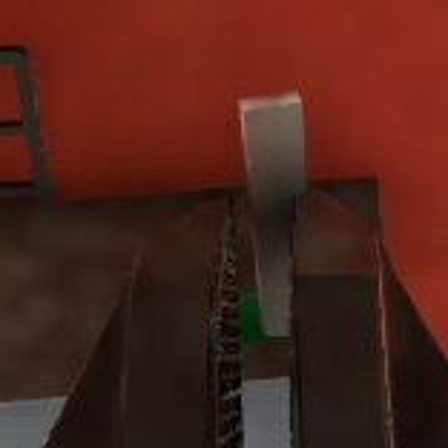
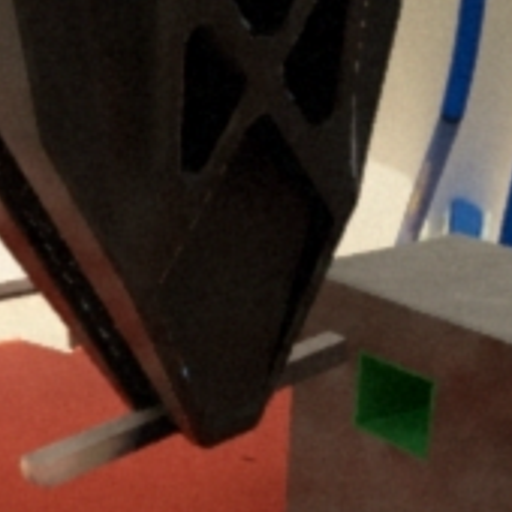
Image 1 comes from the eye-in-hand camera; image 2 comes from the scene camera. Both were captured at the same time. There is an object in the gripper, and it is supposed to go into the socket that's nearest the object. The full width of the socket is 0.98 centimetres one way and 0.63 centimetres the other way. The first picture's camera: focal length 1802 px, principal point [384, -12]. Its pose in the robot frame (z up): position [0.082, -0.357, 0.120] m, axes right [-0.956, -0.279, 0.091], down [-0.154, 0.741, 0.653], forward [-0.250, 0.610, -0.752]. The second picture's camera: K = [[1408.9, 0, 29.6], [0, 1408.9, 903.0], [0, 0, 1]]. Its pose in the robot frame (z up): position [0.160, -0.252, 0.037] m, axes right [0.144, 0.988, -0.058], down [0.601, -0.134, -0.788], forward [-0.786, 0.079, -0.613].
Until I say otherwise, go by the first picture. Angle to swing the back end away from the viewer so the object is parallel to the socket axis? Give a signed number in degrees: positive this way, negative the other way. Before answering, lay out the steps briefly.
If it were straight, the object would be seen about 38° from end-on
It's seen about 48° from end-on
Its back end leans 48 - 38 = 10° away from the viewer, so its leading end points toward the viewer
Answer: -10

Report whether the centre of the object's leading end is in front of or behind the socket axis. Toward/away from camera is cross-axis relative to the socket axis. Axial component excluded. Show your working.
The first picture: leading end at [290, 335], socket at [251, 318]
The second picture: leading end at [345, 342], socket at [392, 404]
Let g be the gap along the axis, d the offset away from the first picture's camera, and s the offset to the right in the first picture
s ≈ 3.9 mm
In the first picture it looks -2.3 mm out along the axis: 0.63 g + 0.78 d - 0.01 s = -2.3
In the second picture it looks -5.9 mm across the axis (down is positive): 0.93 d - 0.37 s = -5.9
Solving: g = 2.3 mm, d = -4.8 mm
Answer: in front

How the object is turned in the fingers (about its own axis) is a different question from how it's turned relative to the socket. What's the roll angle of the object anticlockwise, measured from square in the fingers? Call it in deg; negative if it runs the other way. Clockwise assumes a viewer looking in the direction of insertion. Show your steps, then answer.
Across its leading end, its midline runs from [269, 340] to [310, 330]
Square in the fingers, that would run from [268, 336] to [311, 334]
So it's rolled about 14° anticlockwise
Answer: 14

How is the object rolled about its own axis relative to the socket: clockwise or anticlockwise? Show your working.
Across its leading end, its midline runs from [269, 340] to [310, 330]
Matched to the socket, that would run from [268, 337] to [311, 333]
So it's rolled about 13° anticlockwise
Answer: anticlockwise
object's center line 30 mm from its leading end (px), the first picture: [275, 108]
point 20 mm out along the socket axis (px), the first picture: [238, 196]
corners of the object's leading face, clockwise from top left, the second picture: [329, 331], [358, 331], [362, 354], [333, 353]
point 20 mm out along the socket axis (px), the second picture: [195, 452]
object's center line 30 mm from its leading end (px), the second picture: [41, 468]
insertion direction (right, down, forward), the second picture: [0.90, -0.31, 0.31]
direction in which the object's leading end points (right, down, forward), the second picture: [0.88, -0.42, 0.20]
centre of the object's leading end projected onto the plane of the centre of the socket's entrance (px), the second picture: [369, 337]
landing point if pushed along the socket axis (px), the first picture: [291, 349]
